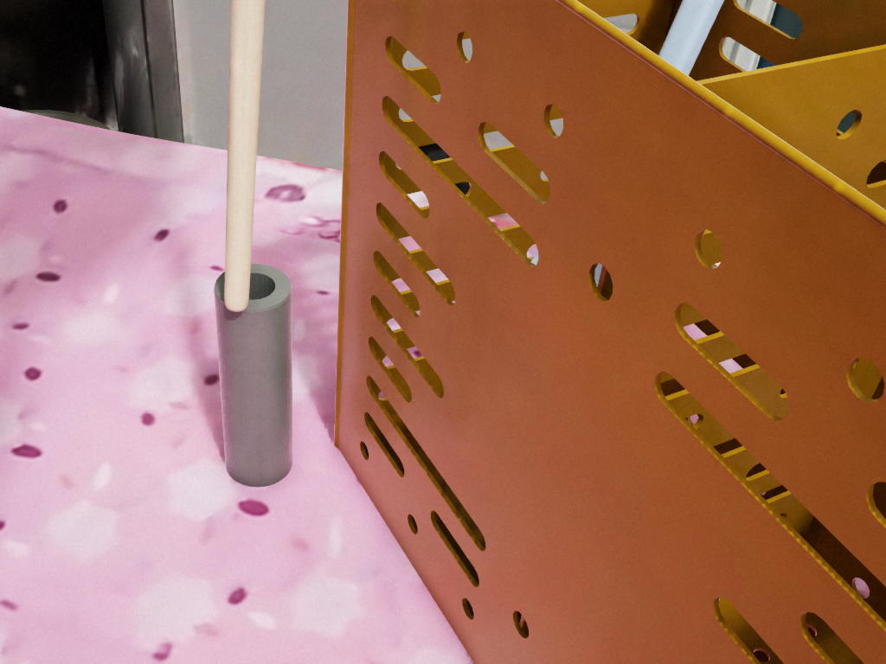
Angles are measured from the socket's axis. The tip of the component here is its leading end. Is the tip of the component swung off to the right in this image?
No.

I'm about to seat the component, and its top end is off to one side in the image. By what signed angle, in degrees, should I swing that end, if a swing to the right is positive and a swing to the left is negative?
-4°

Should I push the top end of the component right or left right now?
Left

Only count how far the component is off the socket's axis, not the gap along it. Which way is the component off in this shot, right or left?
It's off to the left.

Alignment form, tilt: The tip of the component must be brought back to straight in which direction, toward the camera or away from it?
The tip must be brought back 6° away from the camera.

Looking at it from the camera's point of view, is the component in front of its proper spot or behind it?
front

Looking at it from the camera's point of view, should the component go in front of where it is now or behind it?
behind
